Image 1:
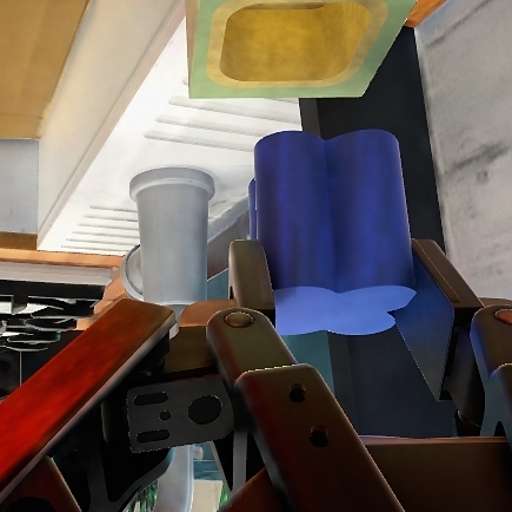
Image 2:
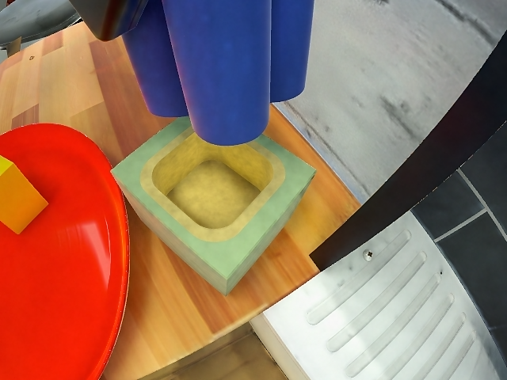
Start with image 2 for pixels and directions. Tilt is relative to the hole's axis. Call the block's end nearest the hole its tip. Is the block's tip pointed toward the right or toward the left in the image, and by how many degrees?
Toward the right, 7°
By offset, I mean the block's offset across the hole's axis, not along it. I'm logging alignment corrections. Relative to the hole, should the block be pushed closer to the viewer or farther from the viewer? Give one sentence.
It should be pushed closer to the viewer.
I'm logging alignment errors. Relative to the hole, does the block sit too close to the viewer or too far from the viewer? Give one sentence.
It sits too far from the viewer.
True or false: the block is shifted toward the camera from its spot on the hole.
False
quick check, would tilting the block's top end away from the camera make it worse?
yes
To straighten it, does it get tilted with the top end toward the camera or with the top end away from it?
Top toward
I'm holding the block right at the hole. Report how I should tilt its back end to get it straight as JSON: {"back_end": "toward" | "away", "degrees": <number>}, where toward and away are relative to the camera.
{"back_end": "toward", "degrees": 4}
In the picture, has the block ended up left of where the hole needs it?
No
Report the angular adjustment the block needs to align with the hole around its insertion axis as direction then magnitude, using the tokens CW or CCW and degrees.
CW 3
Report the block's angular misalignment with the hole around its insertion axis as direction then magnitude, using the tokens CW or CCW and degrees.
CCW 3
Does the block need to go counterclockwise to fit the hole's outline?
No
